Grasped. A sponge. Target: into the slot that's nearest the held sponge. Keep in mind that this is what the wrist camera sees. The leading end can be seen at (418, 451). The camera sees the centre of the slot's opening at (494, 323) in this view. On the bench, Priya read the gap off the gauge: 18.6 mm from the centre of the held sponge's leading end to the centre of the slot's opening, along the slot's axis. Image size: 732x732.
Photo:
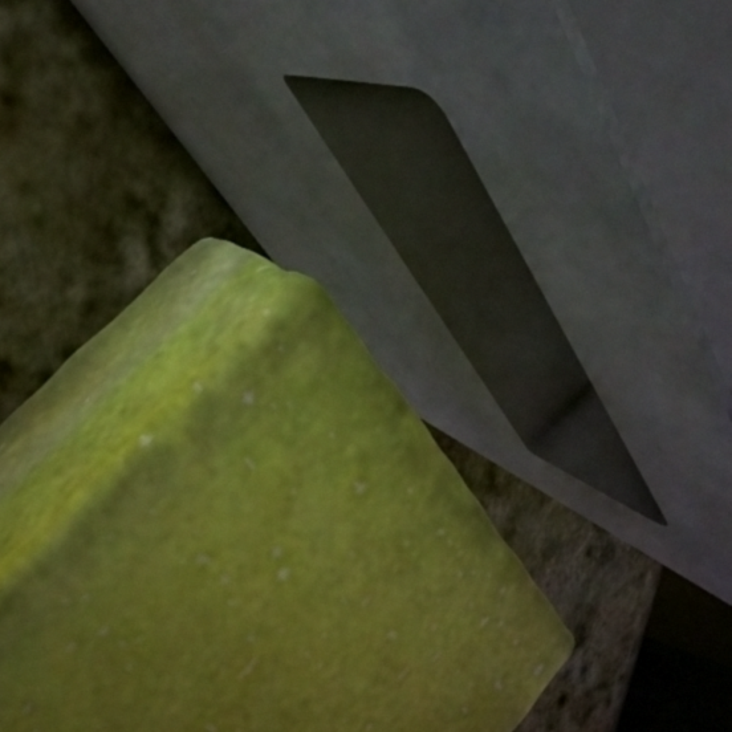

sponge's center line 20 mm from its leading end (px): (298, 583)
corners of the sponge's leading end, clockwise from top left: (208, 221), (318, 268), (591, 641), (475, 556)
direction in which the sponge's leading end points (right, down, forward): [0.69, -0.70, 0.20]
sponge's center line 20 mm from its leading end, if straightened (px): (298, 583)
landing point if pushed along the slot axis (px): (521, 337)

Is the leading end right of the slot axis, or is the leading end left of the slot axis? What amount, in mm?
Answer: 3.5 mm right

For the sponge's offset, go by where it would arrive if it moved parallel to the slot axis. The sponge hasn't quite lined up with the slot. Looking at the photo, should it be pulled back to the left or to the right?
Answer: It should be pulled back to the left.

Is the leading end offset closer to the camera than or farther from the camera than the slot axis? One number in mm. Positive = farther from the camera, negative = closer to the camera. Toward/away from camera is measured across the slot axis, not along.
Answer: -2.7

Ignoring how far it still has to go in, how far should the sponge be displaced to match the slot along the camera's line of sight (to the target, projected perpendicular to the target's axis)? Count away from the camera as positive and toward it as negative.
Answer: +2.7 mm

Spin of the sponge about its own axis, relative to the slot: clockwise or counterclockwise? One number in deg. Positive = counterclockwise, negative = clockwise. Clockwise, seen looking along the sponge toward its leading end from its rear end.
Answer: 0

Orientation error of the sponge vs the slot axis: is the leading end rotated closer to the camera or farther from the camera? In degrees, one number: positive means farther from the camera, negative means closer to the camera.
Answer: +1

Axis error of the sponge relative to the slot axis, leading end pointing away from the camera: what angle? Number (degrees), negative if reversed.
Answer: +1
